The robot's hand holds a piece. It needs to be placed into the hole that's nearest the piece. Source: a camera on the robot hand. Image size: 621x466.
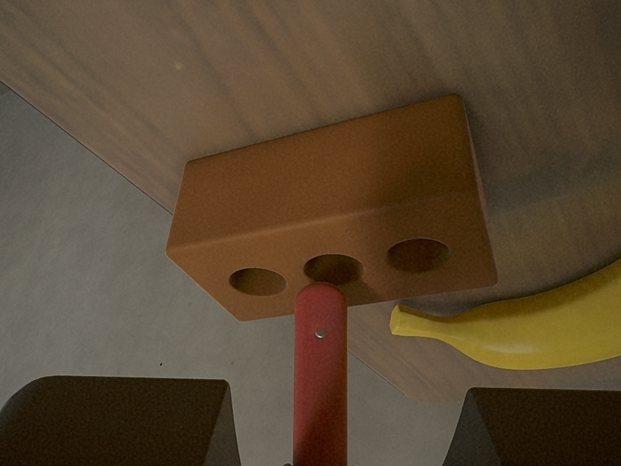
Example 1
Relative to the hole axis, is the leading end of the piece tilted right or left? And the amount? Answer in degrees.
Left, 1 degree
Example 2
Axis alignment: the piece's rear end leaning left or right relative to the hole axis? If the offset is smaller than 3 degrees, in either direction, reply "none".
none
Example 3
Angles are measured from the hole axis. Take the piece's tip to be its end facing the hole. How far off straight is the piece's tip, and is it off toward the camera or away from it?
4°, toward the camera
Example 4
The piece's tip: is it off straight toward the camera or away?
Toward, by 4°.
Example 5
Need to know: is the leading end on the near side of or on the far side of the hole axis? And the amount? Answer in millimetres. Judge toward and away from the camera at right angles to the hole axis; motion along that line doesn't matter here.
Far side, 0.1 mm
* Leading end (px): [321, 286]
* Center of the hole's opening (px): [334, 270]
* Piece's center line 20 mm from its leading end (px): [320, 345]
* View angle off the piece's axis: 64 degrees
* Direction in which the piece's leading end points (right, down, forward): [0.02, -0.86, 0.52]
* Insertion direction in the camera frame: [0.03, -0.82, 0.57]
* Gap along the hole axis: 6.0 mm
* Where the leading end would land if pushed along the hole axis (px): [321, 270]
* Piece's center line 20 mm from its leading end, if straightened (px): [319, 343]
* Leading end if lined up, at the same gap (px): [334, 286]
